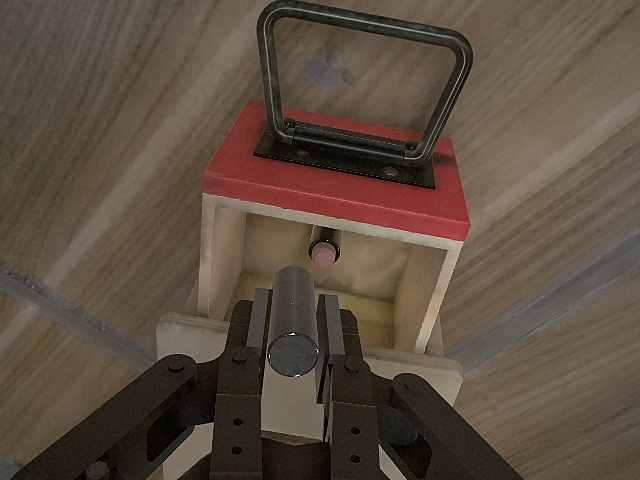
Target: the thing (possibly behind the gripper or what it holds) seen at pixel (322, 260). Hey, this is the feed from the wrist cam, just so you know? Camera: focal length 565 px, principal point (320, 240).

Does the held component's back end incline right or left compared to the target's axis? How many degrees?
right, 6°
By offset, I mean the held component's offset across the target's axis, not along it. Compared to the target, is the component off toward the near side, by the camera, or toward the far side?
Toward the near side, 4.9 mm.
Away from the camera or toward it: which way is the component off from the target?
toward
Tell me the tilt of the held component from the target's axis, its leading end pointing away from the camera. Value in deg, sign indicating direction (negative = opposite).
+14
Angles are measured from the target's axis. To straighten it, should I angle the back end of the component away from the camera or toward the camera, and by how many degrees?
Away from the camera, 14 degrees
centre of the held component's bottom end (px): (292, 284)
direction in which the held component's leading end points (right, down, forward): [-0.05, -0.36, 0.93]
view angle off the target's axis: 37°
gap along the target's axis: 28.2 mm
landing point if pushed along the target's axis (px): (300, 248)
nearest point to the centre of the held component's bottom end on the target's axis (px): (316, 298)
